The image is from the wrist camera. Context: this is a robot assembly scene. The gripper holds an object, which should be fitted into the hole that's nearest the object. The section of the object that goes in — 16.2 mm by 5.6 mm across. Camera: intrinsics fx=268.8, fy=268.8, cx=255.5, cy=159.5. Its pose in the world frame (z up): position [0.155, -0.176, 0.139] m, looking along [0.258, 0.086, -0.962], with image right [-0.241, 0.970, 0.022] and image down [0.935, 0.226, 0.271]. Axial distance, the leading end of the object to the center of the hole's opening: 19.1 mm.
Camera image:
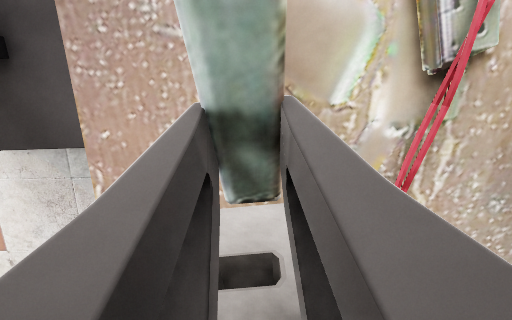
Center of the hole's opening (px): [244, 270]
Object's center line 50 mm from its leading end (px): [234, 12]
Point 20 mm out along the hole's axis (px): [236, 223]
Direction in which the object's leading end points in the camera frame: [0.05, 0.65, 0.76]
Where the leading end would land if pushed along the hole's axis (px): [258, 238]
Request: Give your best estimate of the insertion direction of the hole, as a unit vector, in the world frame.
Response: [0.90, 0.31, -0.31]
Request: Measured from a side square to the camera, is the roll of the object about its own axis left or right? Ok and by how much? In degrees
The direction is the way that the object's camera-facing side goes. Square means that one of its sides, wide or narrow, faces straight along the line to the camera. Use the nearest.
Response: Left, 1°
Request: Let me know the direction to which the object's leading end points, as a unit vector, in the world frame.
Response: [0.79, 0.26, -0.55]
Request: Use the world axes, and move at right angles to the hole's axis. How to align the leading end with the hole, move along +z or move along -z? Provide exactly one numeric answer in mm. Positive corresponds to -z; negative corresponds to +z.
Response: -10.9
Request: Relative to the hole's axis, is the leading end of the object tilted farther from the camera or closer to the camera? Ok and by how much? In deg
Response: Farther, 15°
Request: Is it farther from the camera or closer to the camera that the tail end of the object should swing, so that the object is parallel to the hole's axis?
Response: Farther
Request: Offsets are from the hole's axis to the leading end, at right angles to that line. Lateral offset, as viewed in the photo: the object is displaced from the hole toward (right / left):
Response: Right
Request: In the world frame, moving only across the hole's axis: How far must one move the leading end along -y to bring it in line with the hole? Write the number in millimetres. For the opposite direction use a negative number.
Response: 3.4
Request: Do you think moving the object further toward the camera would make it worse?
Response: No
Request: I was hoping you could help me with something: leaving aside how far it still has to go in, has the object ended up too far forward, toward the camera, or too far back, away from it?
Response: back
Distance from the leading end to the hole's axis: 12.5 mm
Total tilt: 15°
